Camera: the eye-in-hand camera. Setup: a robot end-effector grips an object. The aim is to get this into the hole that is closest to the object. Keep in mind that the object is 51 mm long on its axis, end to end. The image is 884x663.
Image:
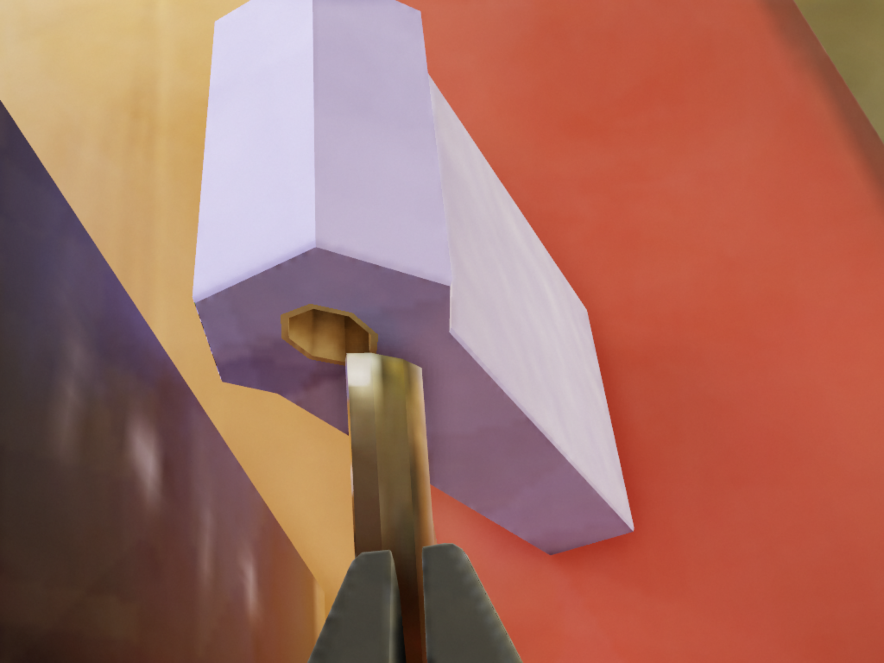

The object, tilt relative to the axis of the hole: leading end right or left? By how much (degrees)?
1° left
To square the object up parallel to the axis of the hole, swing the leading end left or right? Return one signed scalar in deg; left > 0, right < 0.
-1
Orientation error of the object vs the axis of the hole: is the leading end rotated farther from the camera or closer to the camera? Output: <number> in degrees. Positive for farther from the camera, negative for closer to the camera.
-18
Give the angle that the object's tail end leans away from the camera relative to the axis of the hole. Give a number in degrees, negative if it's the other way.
+18
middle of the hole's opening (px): x=330, y=336
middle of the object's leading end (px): x=383, y=358
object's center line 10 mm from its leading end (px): x=389, y=458
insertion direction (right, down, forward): [-0.09, -0.81, 0.57]
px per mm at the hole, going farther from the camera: 5.7
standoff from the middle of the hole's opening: 2.9 mm
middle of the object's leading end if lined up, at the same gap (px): x=330, y=360
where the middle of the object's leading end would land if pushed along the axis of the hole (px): x=381, y=334
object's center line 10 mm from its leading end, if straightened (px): x=388, y=447
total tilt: 18°
